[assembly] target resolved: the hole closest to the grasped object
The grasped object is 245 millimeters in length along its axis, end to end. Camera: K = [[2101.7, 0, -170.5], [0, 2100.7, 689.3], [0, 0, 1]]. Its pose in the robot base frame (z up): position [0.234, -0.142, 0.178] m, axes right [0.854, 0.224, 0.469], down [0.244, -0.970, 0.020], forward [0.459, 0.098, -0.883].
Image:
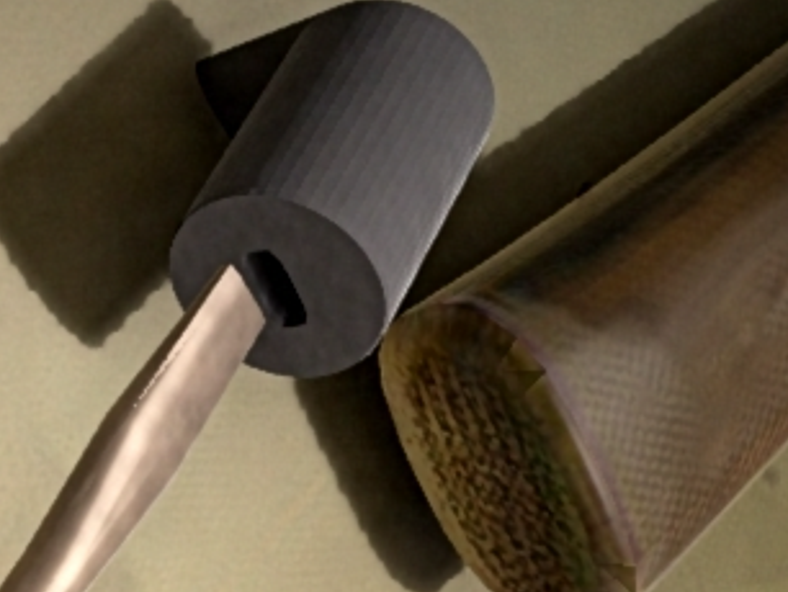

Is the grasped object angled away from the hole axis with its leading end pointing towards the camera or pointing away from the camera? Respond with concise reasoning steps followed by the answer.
If it were straight, the grasped object would be seen about 44° from end-on
It's seen about 55° from end-on
Its tail end leans 55 - 44 = 11° away from the camera, so its leading end points towards the camera
=> towards

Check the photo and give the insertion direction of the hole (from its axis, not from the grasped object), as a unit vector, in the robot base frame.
[0.46, 0.85, -0.25]

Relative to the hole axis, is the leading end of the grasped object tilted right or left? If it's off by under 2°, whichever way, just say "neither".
right

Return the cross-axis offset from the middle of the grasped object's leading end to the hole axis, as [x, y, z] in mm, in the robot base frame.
[4.2, -3.7, -5.0]

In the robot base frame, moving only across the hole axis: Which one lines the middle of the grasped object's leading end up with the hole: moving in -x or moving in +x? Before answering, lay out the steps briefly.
Move right ≈ 2.2 mm, along [0.82, -0.30, 0.48]
Move away from the camera ≈ 7.2 mm, along [0.34, -0.42, -0.84]
x: 2.2 × 0.82 + 7.2 × 0.34 = 4.3 mm
=> +x

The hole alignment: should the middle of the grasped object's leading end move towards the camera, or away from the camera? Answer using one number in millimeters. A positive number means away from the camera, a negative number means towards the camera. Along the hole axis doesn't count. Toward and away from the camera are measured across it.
7.2

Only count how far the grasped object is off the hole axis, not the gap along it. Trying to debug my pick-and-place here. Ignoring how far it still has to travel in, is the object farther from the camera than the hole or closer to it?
Closer

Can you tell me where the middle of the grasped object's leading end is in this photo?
(244,293)

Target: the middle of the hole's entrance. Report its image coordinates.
(274,289)

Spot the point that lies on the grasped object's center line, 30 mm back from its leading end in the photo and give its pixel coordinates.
(66,553)

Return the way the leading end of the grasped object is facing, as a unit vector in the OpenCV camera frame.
[0.55, -0.77, 0.33]

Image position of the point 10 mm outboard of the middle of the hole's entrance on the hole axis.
(234,359)

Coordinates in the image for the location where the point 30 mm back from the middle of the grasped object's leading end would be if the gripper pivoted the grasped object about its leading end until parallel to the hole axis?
(103,531)

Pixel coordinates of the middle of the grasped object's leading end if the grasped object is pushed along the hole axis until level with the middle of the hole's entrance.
(284,225)
